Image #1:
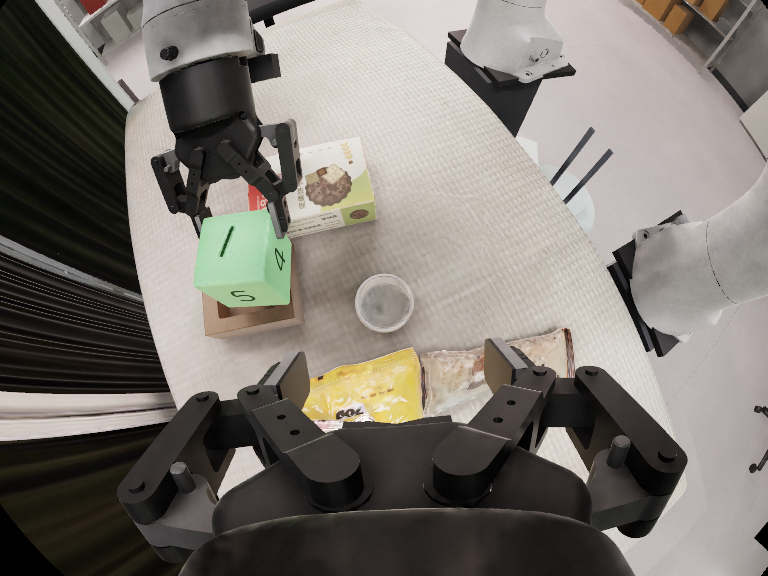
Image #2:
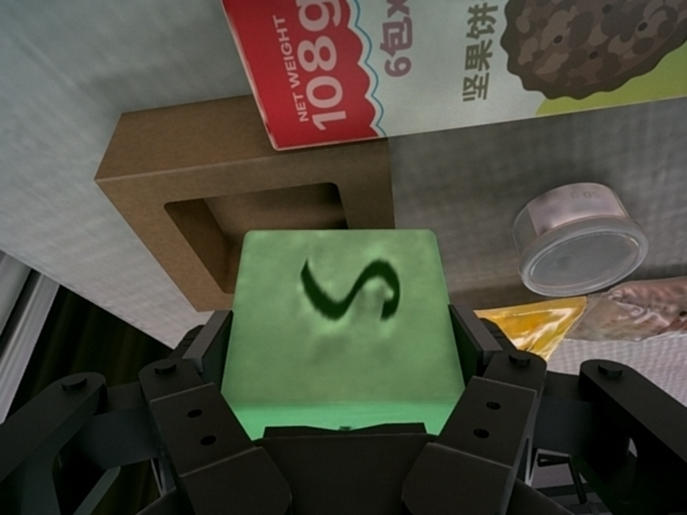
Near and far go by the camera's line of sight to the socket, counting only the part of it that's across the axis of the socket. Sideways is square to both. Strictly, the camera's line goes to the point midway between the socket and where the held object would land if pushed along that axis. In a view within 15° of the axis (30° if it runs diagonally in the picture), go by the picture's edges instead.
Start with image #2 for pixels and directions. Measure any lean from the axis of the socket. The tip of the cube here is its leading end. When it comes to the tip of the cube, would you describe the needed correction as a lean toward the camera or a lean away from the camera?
Toward
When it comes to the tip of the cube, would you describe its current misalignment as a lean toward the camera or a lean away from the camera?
Away
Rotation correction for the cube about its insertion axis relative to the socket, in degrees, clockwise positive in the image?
-8.9
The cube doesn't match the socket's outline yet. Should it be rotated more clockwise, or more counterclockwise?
It should be rotated more counterclockwise.
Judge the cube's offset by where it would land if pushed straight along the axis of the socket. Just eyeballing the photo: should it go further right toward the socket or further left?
It should go further left.
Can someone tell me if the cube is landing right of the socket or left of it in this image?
It's landing right of it.
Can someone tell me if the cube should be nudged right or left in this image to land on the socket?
It should be nudged left.
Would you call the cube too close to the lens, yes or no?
Yes
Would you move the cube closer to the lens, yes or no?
No
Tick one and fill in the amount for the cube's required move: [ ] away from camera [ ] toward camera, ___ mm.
Away from camera, 4 mm
